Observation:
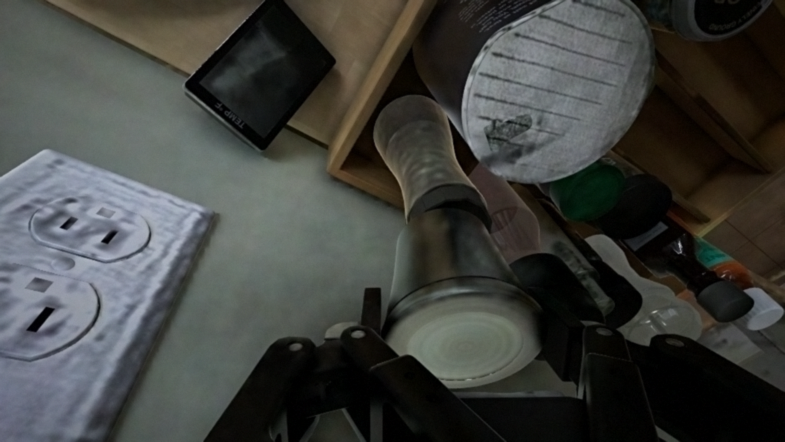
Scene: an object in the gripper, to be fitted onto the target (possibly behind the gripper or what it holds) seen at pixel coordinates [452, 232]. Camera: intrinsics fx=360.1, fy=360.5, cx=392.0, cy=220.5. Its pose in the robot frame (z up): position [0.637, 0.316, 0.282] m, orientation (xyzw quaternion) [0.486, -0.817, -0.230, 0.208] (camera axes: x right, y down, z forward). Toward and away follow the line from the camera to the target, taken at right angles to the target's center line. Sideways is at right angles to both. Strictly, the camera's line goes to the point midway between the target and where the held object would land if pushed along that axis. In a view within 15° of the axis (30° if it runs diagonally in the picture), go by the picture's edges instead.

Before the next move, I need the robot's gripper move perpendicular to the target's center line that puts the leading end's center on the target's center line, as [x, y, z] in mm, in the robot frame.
[-2.0, -7.4, 0.0]
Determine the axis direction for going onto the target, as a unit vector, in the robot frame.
[0.00, 0.00, -1.00]
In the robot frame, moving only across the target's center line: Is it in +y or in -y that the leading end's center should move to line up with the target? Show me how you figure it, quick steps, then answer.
Move right ≈ 7.5 mm, along [-0.09, -1.00, 0.00]
Move away from the camera ≈ 1.3 mm, along [-1.00, 0.09, 0.00]
y: 7.5 × -1.0 + 1.3 × 0.09 = -7.4 mm
Answer: -y
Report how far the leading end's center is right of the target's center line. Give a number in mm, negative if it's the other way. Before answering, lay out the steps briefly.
Leading end at [442, 245], target at [452, 232]
Gap along the axis ≈ 8.4 mm
Pushed straight on, it lands at [438, 235]
Its miss has a component of 14.0 px left
Scale that way ≈ 1.86 px/mm
Offset = 14.0 / 1.86 = 7.5 mm
Answer: -7.5
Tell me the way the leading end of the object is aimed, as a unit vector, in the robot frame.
[-0.01, -0.09, -1.00]
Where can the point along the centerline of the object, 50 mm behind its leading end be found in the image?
[459, 324]
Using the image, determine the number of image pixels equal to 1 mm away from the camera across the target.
1.4
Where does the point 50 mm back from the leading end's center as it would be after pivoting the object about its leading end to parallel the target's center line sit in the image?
[470, 322]
